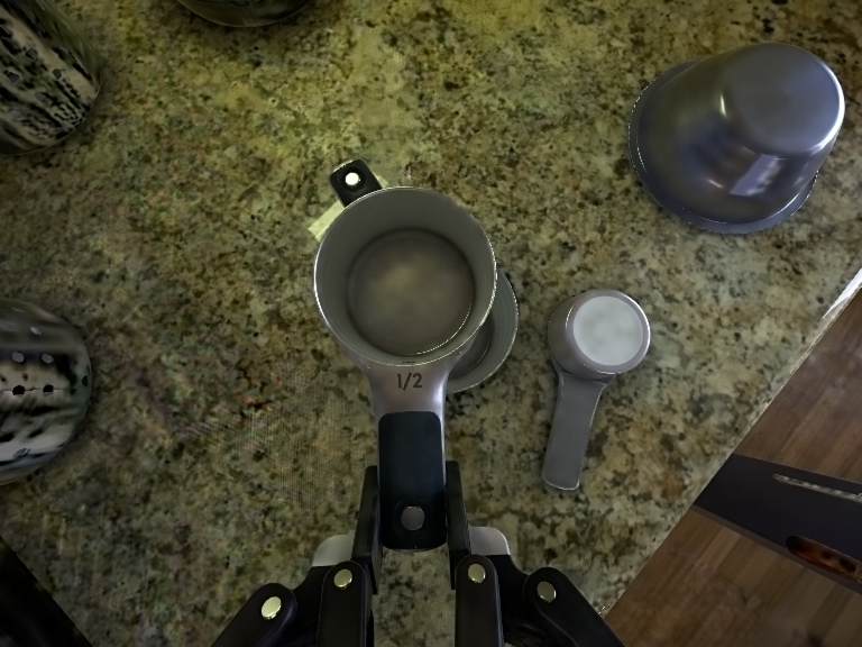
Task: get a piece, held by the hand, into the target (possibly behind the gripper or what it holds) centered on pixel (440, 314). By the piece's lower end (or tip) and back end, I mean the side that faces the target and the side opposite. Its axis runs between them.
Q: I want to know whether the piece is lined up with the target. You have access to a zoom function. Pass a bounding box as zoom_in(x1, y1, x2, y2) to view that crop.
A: zoom_in(200, 130, 550, 480)
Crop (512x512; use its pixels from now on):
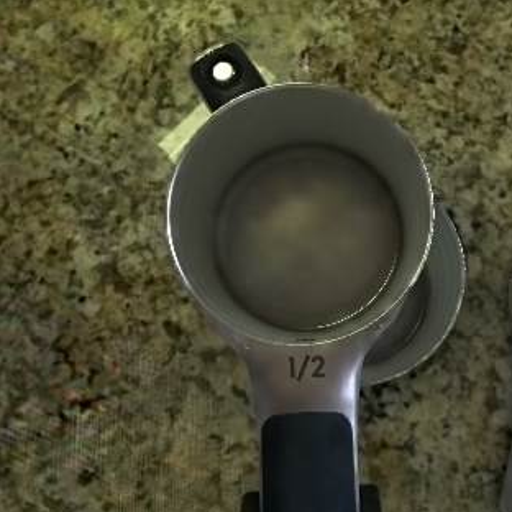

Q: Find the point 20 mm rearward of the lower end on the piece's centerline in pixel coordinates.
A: (302, 223)

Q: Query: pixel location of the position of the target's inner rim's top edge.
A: (351, 164)

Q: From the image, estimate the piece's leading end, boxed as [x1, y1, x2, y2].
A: [209, 141, 404, 334]

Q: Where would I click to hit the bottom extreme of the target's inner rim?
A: (352, 383)

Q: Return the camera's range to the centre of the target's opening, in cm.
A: 19.9 cm

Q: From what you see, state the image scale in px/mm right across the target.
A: 2.6

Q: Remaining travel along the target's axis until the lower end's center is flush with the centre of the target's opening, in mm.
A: Hard to tell when looking along the axis: about 10 to 31 mm. A look from the side would settle it.

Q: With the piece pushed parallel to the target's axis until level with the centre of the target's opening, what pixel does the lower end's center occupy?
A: (310, 251)

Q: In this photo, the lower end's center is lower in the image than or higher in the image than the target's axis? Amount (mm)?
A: 7 mm higher

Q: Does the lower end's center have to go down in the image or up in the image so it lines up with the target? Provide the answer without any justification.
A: down

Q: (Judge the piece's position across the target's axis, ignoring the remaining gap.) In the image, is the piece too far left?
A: Yes

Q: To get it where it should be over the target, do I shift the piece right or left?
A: right

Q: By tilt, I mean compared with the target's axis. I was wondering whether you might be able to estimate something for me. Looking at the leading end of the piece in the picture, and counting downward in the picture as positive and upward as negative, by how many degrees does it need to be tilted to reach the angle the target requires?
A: +2.7°

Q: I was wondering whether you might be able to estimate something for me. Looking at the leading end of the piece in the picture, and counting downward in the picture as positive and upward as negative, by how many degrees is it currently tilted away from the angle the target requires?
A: -2.7°
